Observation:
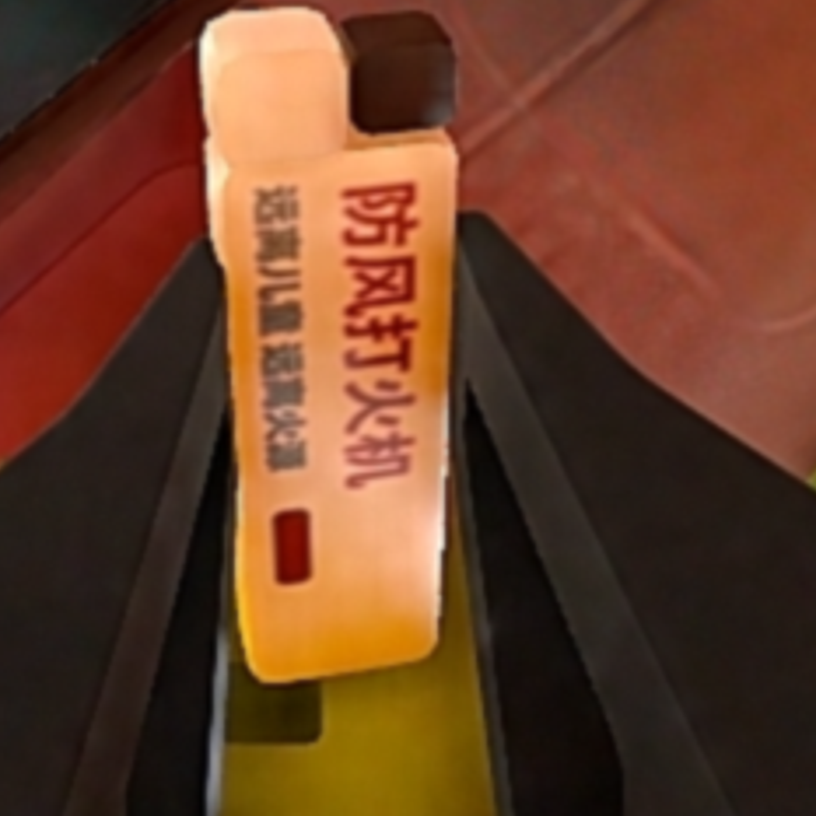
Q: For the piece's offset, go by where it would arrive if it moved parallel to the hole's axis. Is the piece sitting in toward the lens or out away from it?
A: out
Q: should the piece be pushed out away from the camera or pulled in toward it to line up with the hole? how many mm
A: pulled in toward the camera, 7.2 mm
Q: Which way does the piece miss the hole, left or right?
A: right
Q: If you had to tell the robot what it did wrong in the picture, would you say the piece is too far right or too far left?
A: I'd say it's too far right.
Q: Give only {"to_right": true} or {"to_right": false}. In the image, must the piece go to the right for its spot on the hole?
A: {"to_right": false}
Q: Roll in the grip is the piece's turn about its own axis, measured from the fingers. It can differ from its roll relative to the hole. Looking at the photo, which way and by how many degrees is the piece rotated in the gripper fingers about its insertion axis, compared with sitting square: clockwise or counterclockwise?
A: counterclockwise, 10°
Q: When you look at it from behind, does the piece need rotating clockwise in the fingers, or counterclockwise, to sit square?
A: clockwise
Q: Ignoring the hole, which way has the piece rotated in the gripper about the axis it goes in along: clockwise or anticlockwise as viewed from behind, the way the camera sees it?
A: anticlockwise
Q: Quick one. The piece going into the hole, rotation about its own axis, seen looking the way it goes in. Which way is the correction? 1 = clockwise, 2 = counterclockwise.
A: 1
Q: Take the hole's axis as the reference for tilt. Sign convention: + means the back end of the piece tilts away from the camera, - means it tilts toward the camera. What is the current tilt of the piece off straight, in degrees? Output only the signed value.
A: -7
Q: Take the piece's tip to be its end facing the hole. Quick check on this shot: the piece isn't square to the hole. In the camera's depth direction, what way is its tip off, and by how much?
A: Away from the camera, 7°
